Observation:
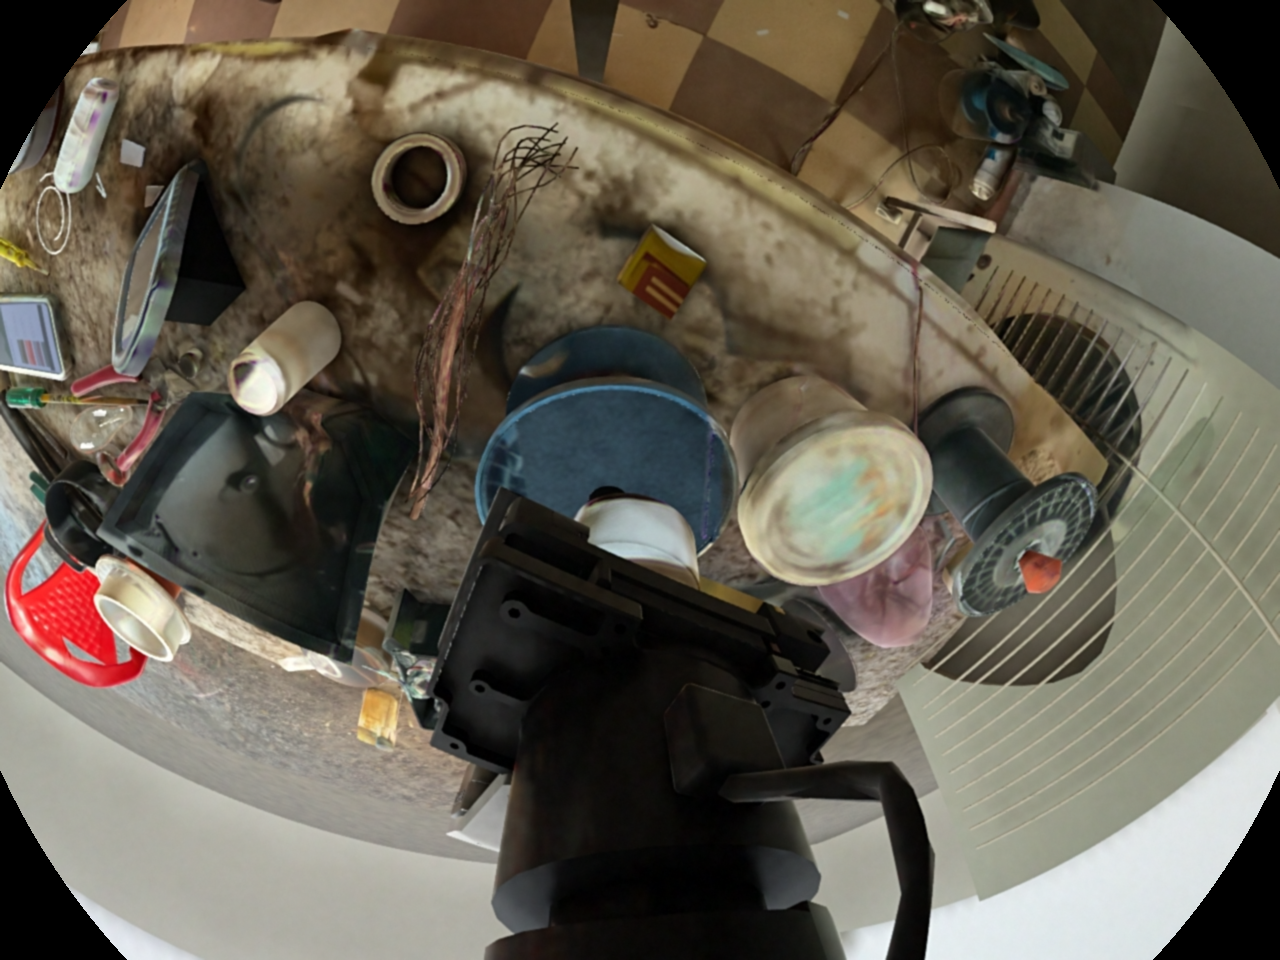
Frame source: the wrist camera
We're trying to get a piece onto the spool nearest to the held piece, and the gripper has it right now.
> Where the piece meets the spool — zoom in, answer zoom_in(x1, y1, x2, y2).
zoom_in(380, 130, 960, 710)
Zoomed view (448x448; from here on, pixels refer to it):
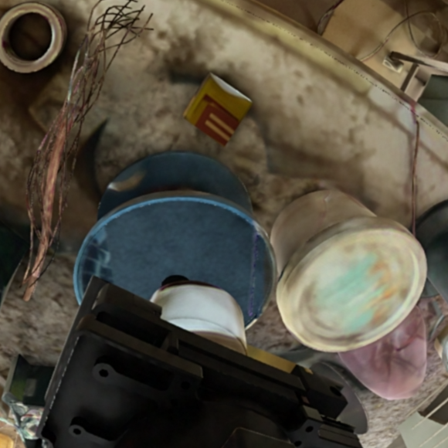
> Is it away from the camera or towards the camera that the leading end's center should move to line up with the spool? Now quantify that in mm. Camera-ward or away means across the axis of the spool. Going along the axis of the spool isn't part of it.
10 mm away
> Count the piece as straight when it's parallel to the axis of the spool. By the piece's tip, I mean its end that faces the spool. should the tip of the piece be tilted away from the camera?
no
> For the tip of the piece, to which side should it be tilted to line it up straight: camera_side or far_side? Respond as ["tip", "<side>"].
["tip", "camera_side"]
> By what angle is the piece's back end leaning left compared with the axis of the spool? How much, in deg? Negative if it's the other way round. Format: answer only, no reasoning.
13
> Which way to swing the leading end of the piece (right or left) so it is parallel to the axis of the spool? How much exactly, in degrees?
13 degrees left
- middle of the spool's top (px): [176, 287]
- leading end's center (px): [194, 317]
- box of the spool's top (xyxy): [78, 199, 272, 350]
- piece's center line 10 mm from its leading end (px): [192, 330]
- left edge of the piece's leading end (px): [147, 314]
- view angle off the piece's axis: 44 degrees
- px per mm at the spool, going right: 1.6
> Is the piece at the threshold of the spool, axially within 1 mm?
no
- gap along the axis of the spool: 38 mm
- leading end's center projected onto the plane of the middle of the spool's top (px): [189, 273]
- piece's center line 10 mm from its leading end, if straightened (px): [196, 331]
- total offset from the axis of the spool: 13 mm
